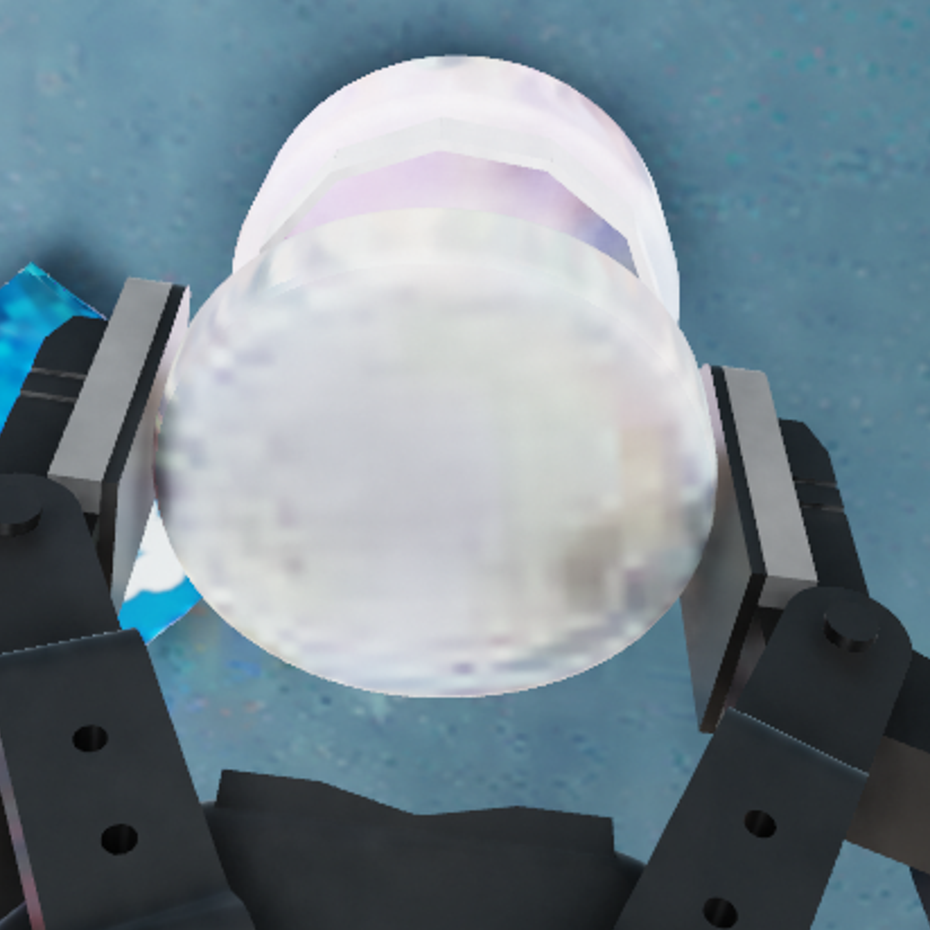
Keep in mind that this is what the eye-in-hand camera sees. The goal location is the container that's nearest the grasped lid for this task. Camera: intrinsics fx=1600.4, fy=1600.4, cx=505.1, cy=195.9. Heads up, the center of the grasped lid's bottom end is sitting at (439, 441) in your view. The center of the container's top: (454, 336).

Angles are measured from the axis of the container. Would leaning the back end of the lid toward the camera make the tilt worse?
No
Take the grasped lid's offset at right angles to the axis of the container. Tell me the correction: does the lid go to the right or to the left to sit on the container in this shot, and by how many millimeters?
To the right, 1 millimeter
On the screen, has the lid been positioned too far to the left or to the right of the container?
It has been positioned too far to the left.
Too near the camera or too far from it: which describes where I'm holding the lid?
Too near the camera.
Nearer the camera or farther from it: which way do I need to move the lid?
Farther from it.
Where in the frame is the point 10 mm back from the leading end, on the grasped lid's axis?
(434, 502)
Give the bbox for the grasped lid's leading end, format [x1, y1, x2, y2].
[167, 204, 707, 642]
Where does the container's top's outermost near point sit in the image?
(474, 140)
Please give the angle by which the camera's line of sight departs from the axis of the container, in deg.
28°
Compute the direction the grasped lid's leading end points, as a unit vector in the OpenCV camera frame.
[0.01, -0.49, 0.87]
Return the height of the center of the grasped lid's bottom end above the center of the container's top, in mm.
30 mm
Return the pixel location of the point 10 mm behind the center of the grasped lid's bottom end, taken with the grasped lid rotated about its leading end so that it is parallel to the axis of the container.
(433, 492)
